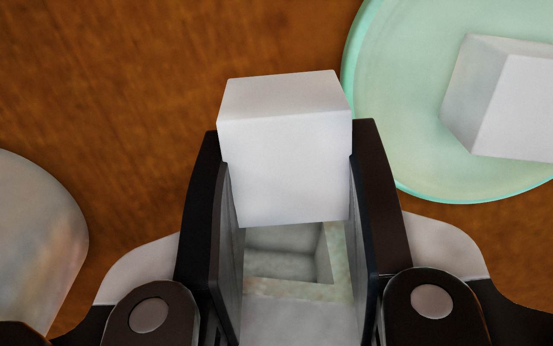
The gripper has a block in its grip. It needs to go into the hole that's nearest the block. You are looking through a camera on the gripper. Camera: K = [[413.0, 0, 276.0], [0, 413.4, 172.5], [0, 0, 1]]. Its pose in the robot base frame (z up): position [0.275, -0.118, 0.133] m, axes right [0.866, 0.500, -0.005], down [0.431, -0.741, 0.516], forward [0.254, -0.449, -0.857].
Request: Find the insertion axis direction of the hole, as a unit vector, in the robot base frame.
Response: [0.36, -0.93, 0.00]
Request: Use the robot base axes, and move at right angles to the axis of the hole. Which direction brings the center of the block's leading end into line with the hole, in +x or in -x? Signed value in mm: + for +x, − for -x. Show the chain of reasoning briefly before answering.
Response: Move right ≈ 1.0 mm, along [0.92, 0.35, 0.14]
Move away from the camera ≈ 7.1 mm, along [0.14, 0.05, -0.99]
x: 1.0 × 0.92 + 7.1 × 0.14 = 1.9 mm
=> +1.9
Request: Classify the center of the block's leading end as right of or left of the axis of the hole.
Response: Left
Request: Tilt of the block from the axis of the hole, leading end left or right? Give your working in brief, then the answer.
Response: Leading end at (290, 192)
20 mm back along its center line: (283, 112)
If it were straight, that would be at (307, 112)
The difference has a component of 23.2 px left
At about 4.84 px/mm, that's 23.2 / 4.84 = 4.8 mm
Its back end leans asin(4.8 / 20) = 14° that way, so its leading end points right
=> Right
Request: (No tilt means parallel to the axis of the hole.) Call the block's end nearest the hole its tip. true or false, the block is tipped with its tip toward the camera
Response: false
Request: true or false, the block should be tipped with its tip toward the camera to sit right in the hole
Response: true
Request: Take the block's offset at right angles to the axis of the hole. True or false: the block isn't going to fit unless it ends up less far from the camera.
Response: False
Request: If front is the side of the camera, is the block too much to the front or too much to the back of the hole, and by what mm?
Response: Too much to the front, 7.1 mm.
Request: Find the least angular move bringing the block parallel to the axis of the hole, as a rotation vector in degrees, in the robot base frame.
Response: [0, 0, -14]
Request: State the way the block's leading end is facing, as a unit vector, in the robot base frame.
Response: [0.57, -0.82, 0.00]
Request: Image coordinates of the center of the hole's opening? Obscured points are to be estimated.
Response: (282, 245)
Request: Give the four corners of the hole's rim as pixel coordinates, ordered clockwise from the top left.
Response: (239, 211), (323, 221), (334, 284), (232, 274)
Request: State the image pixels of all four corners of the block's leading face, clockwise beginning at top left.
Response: (241, 169), (335, 162), (351, 220), (234, 229)
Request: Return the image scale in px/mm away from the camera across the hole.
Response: 2.4
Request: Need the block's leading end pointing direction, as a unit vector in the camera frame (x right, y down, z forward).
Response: [0.09, 0.85, 0.52]
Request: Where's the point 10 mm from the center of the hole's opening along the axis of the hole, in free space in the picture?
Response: (289, 216)
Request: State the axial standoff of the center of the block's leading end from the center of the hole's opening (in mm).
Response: 21.8 mm
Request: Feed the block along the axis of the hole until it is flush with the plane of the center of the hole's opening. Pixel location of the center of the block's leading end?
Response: (275, 261)
